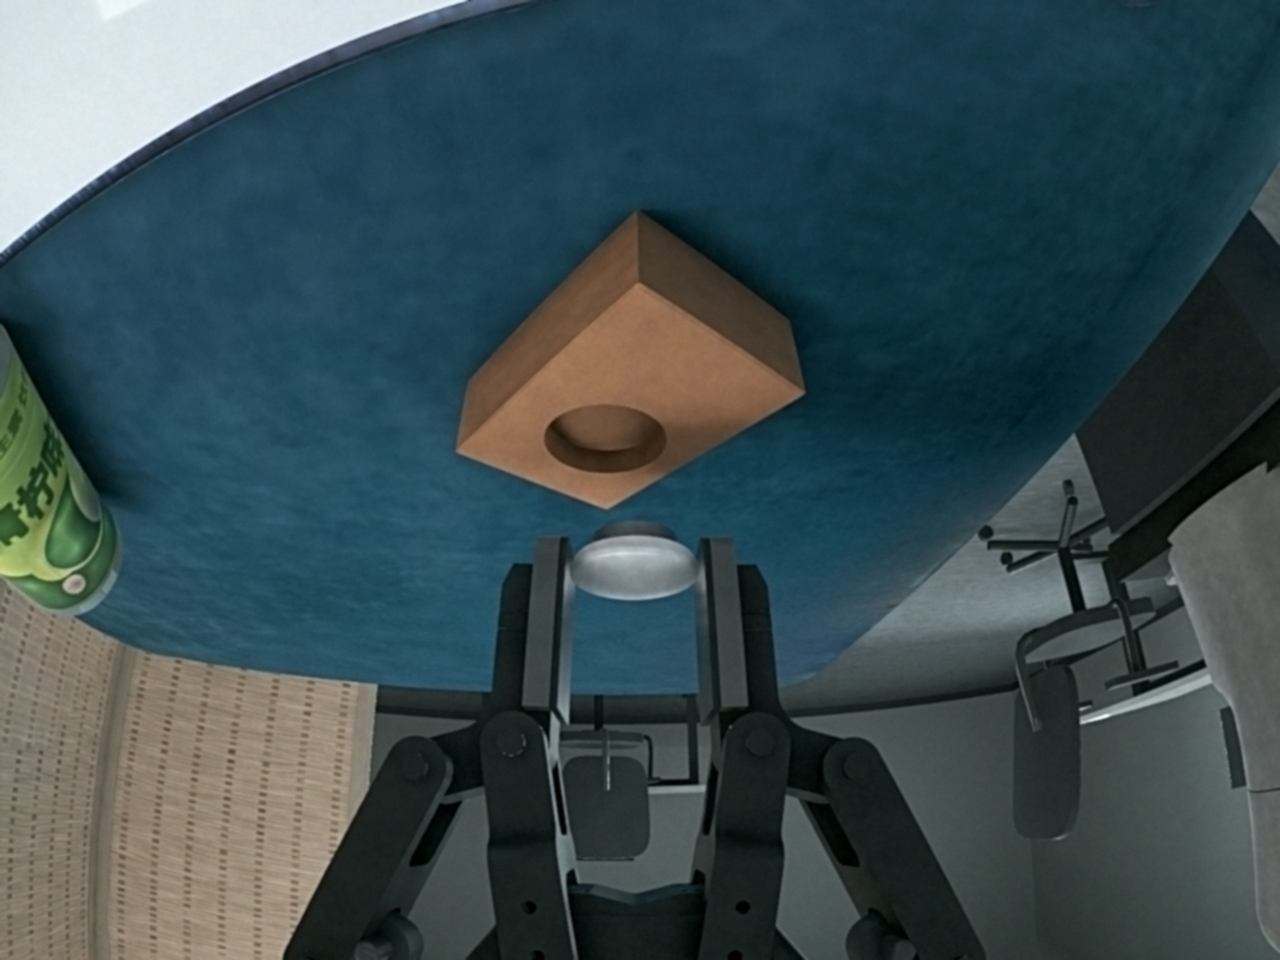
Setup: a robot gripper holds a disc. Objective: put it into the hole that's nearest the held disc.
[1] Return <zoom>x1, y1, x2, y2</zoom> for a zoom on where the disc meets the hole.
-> <zoom>450, 370, 760, 680</zoom>
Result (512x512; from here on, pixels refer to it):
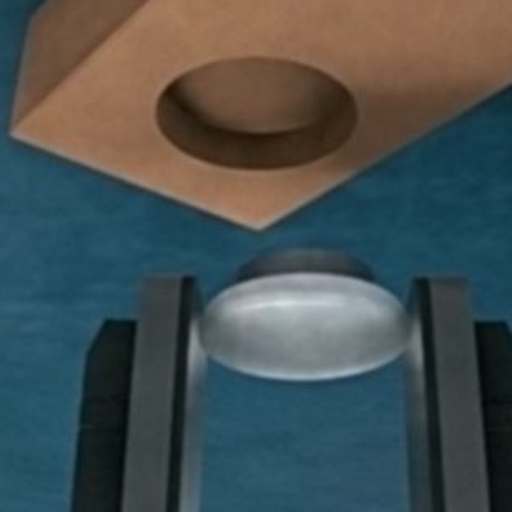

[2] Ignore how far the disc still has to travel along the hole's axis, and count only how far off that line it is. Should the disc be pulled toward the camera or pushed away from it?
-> pulled
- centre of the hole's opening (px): (256, 118)
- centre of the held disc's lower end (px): (304, 281)
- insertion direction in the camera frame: [-0.01, -0.86, 0.50]
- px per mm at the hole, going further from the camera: 3.8
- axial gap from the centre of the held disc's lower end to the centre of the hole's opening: 25 mm
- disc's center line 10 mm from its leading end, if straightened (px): (304, 350)
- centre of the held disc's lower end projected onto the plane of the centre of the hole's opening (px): (302, 125)
